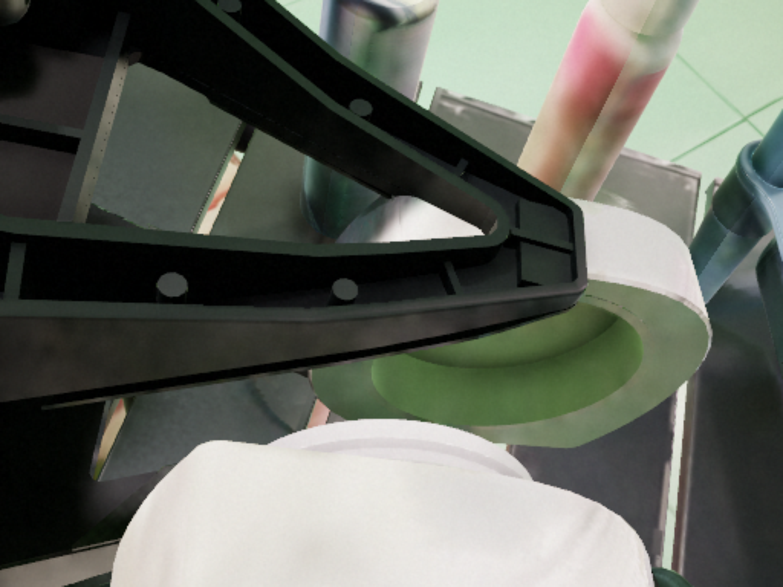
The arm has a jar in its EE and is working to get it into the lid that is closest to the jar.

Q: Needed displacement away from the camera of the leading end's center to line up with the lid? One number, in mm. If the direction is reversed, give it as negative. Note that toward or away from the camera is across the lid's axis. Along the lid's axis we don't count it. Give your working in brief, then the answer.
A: Leading end at [379, 513], lid at [506, 370]
Gap along the axis ≈ 25.4 mm
Pushed straight in, it lands at [373, 319]
Its miss has a component of 60.0 px nearer to the camera
Scale that way ≈ 3.64 px/mm
Offset = 60.0 / 3.64 = 16.5 mm
So: 16.5
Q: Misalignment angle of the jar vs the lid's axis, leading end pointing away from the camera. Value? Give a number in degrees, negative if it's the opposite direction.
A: 11
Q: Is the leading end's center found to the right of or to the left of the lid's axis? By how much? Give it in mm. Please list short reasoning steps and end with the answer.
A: Leading end at [379, 513], lid at [506, 370]
Gap along the axis ≈ 25.4 mm
Pushed straight in, it lands at [373, 319]
Its miss has a component of 128.4 px to the left
Scale that way ≈ 7.49 px/mm
Offset = 128.4 / 7.49 = 17.1 mm
So: left, 17.1 mm
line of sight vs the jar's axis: 59°
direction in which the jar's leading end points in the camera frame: [-0.02, -0.72, 0.69]
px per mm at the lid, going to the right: 7.1
